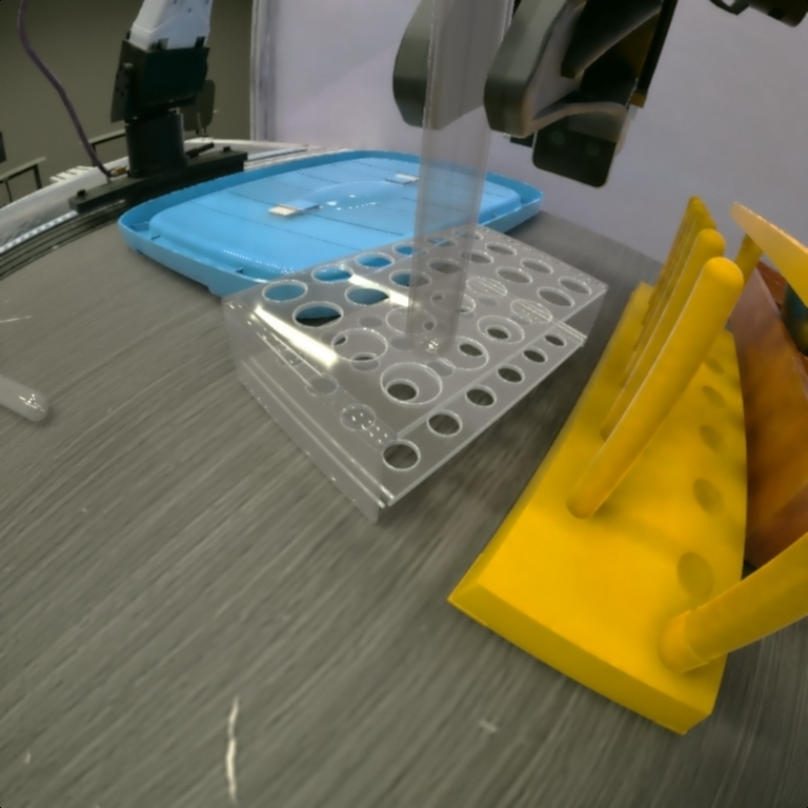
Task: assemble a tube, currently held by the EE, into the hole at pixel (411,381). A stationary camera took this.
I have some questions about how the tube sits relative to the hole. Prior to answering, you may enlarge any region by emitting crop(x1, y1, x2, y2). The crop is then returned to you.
crop(270, 170, 550, 450)
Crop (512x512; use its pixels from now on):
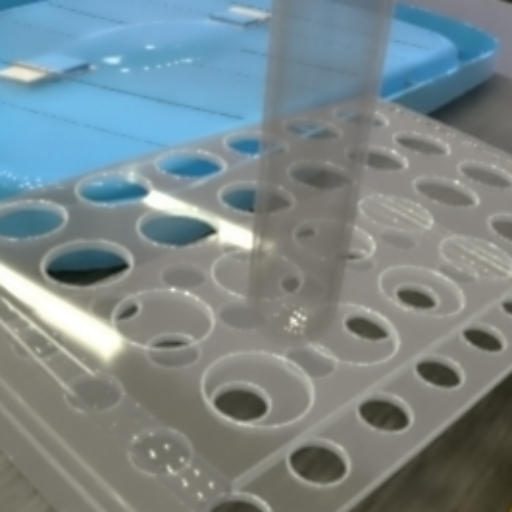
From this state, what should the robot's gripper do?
Swing the tube's tail end 6 degrees away from the camera, pivoting on its leading end. Shift the tube 2.7 mm left and 8.9 mm towards the camera. Then push it straight in.
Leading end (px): [287, 334]
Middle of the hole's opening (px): [258, 386]
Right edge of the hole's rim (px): [312, 395]
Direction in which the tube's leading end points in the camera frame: [-0.06, 0.63, 0.77]
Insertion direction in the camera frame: [-0.10, 0.71, 0.70]
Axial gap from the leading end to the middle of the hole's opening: 2.2 mm
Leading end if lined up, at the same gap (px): [260, 373]
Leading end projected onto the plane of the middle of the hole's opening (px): [285, 347]
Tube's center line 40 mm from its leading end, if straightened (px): [336, 38]
